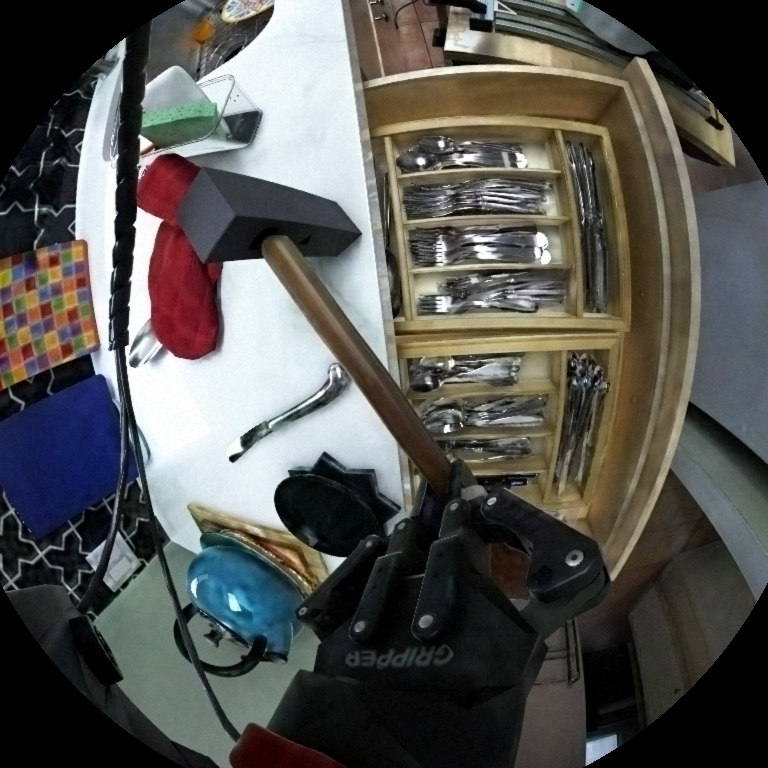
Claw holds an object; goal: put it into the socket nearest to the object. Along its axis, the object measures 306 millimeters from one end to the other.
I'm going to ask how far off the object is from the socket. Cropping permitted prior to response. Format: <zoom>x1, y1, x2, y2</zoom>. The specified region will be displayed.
<zoom>220, 210, 340, 330</zoom>
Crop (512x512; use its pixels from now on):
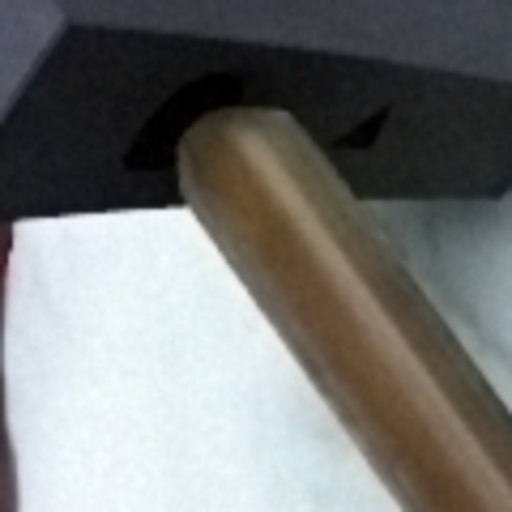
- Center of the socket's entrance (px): (183, 124)
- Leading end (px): (218, 132)
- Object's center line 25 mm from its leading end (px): (326, 281)
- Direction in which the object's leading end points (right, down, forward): [-0.58, -0.80, -0.16]
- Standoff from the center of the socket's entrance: 2.6 mm
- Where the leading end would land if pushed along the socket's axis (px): (208, 117)
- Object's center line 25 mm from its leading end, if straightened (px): (326, 279)
